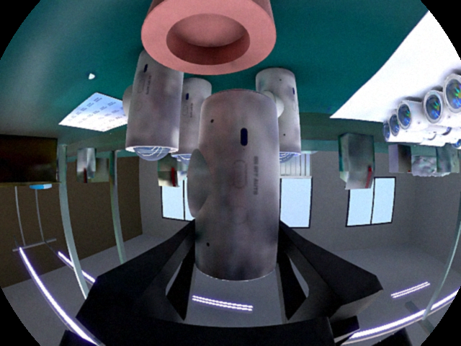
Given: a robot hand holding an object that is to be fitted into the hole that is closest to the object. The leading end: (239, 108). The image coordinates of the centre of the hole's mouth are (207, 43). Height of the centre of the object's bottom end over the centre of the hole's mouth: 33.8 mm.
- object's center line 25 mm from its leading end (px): (238, 145)
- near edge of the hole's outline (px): (204, 13)
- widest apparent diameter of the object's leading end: 75 px
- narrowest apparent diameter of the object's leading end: 35 px
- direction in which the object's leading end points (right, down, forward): [0.03, -0.99, 0.11]
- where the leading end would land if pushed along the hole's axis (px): (238, 64)
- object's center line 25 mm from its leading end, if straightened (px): (239, 146)

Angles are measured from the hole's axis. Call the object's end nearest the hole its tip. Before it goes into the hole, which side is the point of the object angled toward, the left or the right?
It's angled toward the right.

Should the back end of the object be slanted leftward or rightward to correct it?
It should be slanted rightward.

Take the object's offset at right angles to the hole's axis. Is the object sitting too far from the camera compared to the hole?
Yes

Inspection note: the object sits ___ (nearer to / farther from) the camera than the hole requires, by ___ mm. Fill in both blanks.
Farther from, 23.7 mm

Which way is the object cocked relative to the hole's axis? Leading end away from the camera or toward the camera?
away

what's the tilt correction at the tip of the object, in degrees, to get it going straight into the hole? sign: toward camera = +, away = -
+6.8°

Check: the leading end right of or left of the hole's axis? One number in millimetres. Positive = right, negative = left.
19.6

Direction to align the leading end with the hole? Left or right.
left
